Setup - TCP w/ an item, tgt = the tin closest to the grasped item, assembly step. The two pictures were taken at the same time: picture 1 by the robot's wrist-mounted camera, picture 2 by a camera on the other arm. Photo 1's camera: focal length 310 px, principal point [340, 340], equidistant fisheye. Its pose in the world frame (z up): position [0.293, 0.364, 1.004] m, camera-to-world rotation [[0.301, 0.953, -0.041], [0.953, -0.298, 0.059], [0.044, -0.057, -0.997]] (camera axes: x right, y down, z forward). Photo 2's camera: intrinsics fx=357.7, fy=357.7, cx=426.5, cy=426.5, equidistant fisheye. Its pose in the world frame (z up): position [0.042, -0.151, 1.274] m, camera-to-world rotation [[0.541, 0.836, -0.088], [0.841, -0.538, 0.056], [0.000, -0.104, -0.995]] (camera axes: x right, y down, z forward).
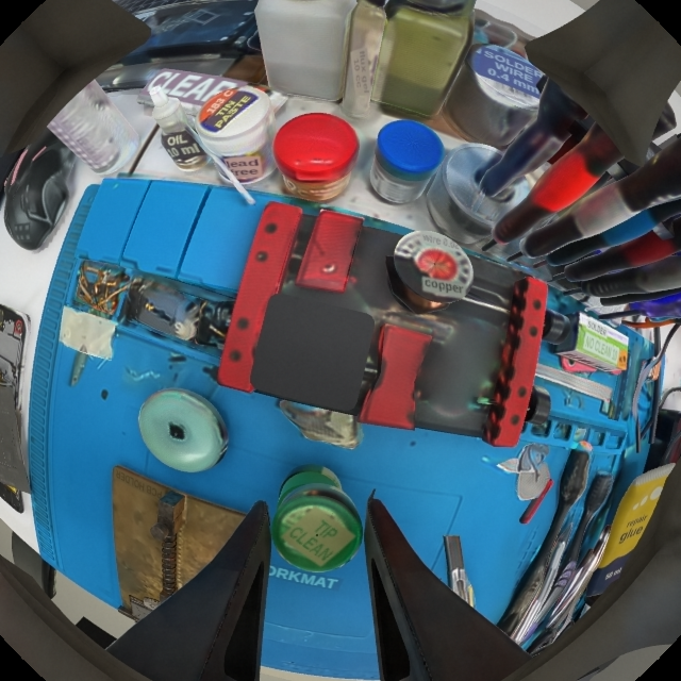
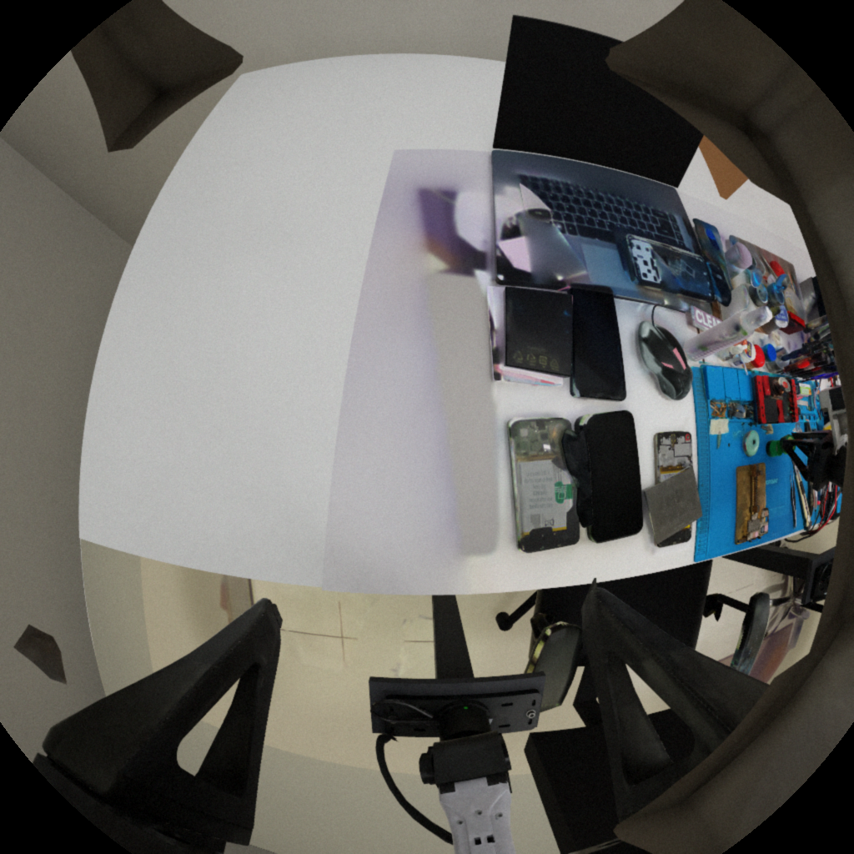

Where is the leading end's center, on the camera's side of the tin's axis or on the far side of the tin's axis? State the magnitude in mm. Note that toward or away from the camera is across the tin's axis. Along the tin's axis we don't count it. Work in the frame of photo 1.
camera's side, 2.2 mm
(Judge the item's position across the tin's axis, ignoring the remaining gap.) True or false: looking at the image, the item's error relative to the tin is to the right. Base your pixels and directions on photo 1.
True
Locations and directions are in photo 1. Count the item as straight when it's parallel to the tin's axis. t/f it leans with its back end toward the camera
true
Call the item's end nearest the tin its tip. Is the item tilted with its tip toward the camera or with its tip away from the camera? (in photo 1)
It's tilted 13.9° with its tip away from the camera.
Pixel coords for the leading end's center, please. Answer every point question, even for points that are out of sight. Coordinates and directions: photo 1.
[317, 521]
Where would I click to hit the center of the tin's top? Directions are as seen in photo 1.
[309, 512]
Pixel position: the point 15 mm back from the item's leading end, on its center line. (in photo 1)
[317, 533]
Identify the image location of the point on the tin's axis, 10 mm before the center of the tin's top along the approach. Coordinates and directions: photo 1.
[307, 525]
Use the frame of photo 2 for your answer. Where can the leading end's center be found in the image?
[784, 445]
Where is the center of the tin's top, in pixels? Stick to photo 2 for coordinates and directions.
[779, 447]
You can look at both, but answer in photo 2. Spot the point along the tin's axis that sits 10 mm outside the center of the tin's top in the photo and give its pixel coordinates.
[783, 447]
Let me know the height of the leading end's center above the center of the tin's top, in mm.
10.1 mm
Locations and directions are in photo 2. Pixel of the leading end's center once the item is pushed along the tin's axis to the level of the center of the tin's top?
[780, 446]
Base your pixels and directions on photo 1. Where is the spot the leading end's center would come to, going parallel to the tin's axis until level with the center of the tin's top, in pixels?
[318, 508]
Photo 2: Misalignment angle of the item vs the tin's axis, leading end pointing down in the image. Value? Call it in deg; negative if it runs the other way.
13.6
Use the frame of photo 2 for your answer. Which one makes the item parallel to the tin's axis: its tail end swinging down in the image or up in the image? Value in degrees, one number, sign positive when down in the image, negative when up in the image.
13.6
